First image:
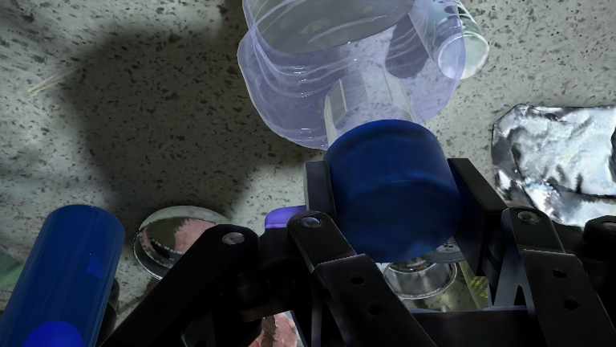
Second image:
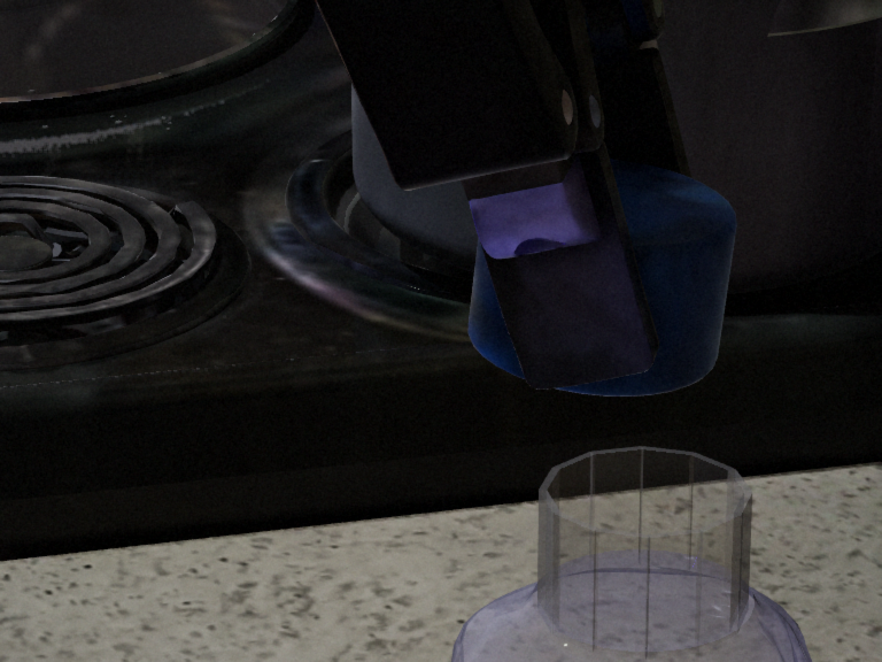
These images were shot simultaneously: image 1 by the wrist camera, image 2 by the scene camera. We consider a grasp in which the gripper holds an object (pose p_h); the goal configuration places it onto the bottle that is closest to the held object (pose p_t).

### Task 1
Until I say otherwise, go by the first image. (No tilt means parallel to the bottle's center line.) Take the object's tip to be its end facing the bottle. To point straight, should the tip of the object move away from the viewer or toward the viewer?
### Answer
away
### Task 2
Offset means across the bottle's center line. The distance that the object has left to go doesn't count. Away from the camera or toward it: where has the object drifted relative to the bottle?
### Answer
Toward it
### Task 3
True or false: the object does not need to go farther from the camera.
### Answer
False
